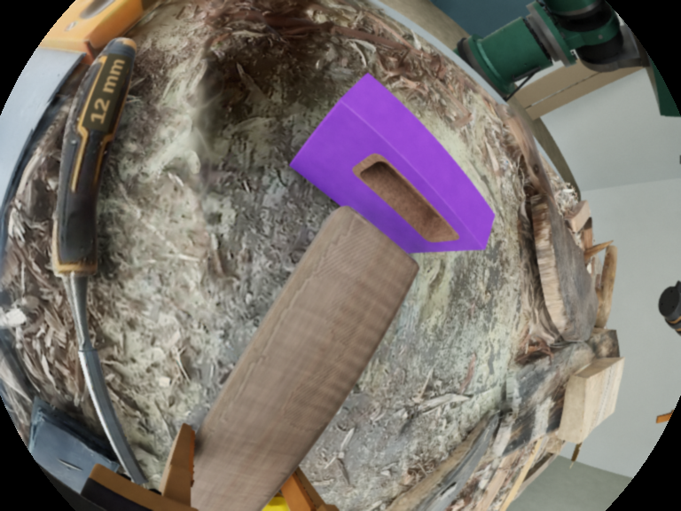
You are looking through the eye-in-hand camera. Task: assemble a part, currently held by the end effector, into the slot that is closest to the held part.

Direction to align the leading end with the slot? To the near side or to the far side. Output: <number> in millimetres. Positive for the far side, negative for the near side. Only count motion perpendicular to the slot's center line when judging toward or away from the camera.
-6.5
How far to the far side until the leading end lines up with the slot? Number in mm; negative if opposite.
-6.5
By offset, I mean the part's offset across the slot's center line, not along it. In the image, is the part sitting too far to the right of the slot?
No
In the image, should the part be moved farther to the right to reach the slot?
Yes
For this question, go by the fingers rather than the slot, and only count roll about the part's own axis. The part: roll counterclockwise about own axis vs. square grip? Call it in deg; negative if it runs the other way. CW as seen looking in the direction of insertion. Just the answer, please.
+1.5
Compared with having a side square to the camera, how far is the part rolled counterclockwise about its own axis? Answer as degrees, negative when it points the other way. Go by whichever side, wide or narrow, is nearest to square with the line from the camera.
-24.1
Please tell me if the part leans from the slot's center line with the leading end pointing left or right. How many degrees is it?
right, 0.9 deg
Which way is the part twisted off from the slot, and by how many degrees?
Counterclockwise, 2.3°
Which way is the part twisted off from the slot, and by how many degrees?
Counterclockwise, 2.3°
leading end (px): x=379, y=237
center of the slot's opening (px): x=408, y=204
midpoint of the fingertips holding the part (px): x=238, y=458
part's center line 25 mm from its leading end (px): x=352, y=283
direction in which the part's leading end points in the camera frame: [0.51, -0.82, 0.25]
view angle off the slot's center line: 57.5 deg
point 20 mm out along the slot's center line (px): x=390, y=238
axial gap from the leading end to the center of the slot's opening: 19.5 mm
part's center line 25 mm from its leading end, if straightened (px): x=353, y=284
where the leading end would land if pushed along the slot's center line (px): x=396, y=205
